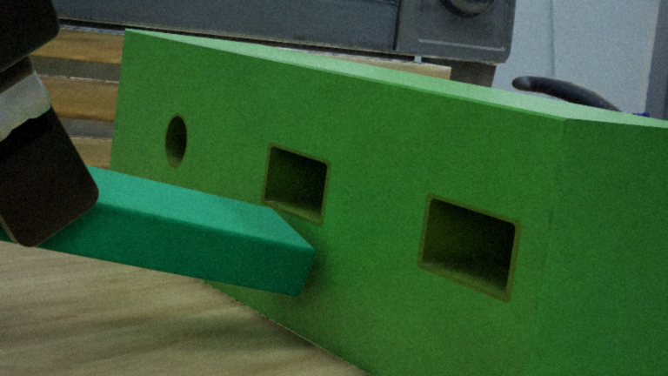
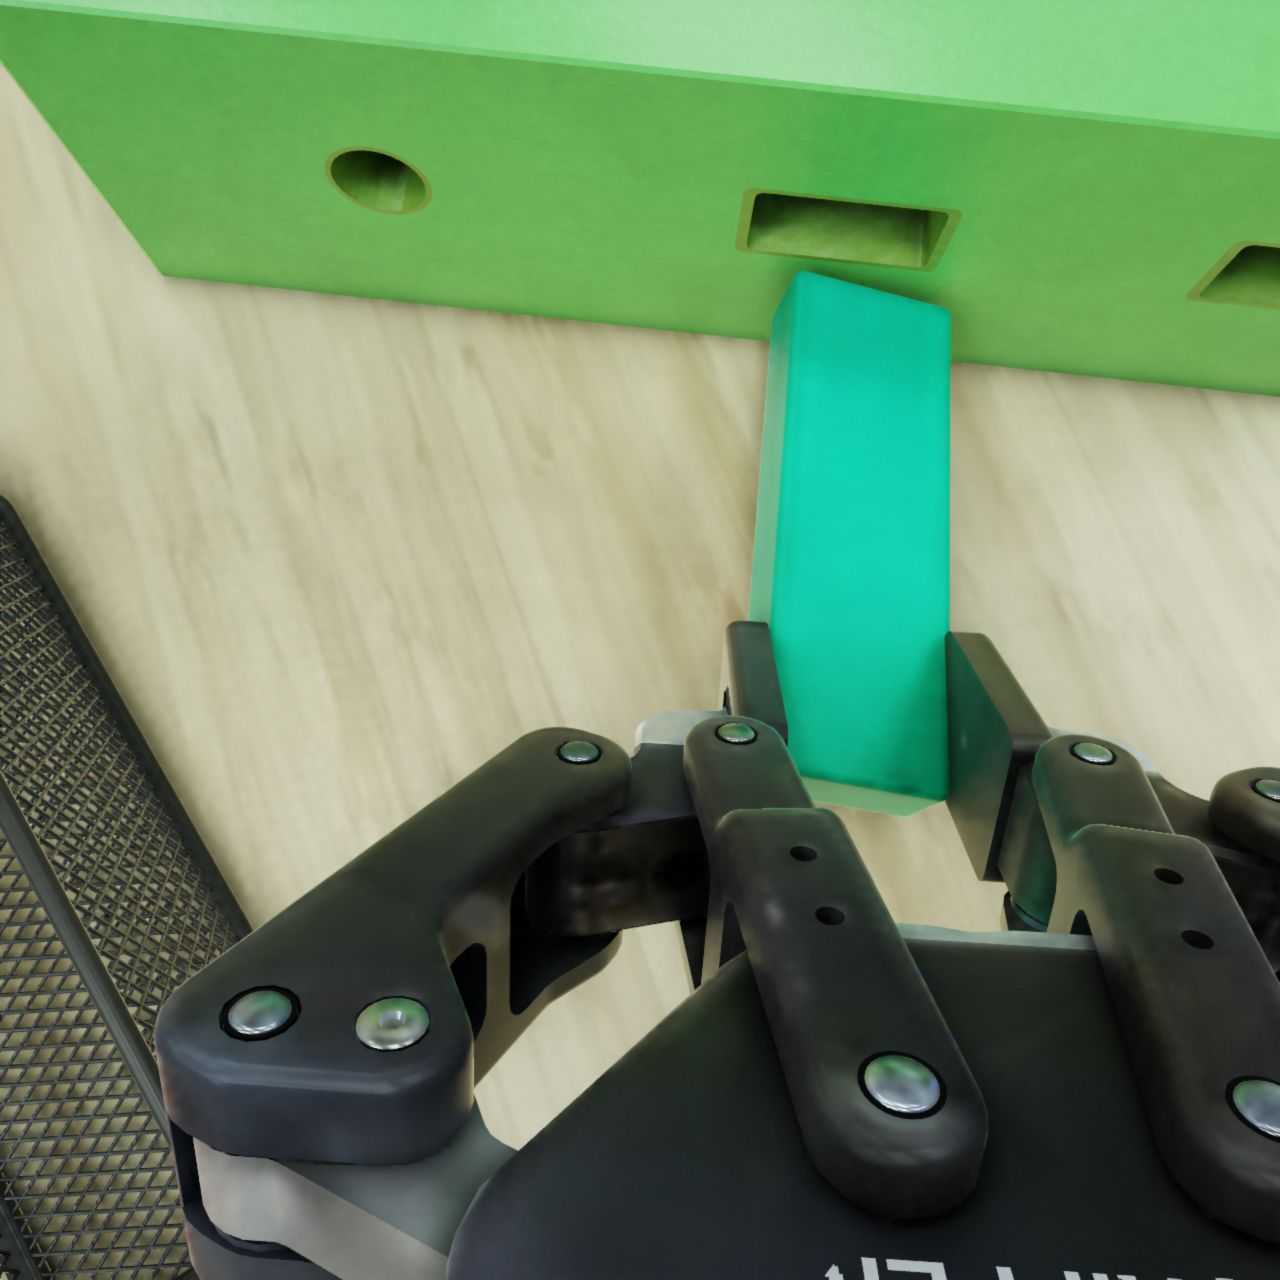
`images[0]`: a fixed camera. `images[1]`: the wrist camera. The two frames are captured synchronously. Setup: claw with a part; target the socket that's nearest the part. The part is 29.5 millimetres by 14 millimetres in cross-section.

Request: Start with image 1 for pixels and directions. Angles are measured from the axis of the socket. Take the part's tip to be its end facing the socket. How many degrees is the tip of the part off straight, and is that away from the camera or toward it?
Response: 2°, away from the camera
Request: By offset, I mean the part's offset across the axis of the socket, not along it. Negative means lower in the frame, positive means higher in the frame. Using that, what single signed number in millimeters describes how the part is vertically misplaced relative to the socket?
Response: -19 mm
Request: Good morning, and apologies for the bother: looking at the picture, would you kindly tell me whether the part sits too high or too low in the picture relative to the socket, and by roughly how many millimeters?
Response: Too low, by 19 mm
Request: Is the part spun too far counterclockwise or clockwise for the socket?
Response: Clockwise
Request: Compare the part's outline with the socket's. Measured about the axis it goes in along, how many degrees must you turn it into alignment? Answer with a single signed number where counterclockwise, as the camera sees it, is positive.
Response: +12 degrees
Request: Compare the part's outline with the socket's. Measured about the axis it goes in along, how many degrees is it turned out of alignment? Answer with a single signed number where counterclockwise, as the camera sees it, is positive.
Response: -12 degrees
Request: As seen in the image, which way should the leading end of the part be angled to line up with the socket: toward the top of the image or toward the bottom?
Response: top
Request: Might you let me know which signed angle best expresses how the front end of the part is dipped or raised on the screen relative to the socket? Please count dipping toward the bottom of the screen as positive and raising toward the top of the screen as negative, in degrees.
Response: +9°
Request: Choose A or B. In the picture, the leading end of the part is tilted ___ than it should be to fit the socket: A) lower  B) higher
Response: A
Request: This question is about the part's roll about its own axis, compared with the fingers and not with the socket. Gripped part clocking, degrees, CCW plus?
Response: -13°
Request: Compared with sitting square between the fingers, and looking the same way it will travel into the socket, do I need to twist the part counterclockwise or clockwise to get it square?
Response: counterclockwise
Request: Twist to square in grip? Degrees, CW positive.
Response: -13°
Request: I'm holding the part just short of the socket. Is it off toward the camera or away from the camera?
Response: It's off toward the camera.
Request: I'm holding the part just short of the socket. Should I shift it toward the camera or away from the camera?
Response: I should shift it away from the camera.
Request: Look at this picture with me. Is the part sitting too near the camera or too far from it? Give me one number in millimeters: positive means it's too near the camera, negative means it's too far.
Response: +3 mm
